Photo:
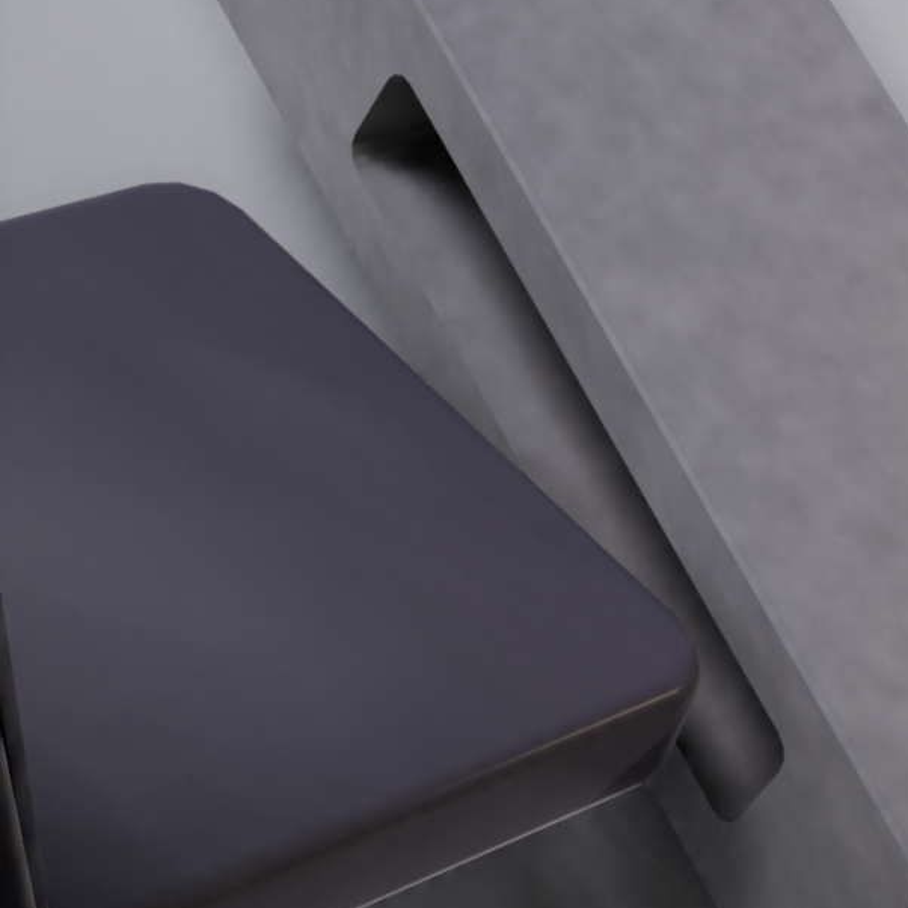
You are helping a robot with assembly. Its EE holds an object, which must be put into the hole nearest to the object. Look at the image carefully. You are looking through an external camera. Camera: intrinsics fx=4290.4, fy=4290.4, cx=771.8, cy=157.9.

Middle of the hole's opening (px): (557, 438)
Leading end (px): (440, 452)
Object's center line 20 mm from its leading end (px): (283, 506)
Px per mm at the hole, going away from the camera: 6.0
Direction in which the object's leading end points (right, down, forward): [0.66, -0.19, 0.73]
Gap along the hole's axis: 9.2 mm
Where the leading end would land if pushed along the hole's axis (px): (519, 433)

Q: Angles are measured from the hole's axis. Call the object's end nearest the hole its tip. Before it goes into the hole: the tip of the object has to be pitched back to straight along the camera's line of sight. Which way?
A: Toward the lens

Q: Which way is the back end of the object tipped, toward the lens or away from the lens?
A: Toward the lens

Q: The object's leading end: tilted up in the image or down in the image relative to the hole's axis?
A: Up

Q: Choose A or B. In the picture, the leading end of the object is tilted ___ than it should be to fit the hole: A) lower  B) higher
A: B

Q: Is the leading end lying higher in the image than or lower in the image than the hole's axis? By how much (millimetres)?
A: 1.4 mm higher

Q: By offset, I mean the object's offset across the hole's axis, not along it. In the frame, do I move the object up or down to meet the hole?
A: down

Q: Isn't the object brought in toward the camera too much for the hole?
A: No

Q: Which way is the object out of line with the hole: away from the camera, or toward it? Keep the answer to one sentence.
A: It is out of line away from the camera.

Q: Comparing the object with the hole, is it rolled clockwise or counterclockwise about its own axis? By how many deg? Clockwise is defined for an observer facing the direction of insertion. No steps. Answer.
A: 16 degrees counterclockwise

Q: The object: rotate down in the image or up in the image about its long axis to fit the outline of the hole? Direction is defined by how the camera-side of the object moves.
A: Down
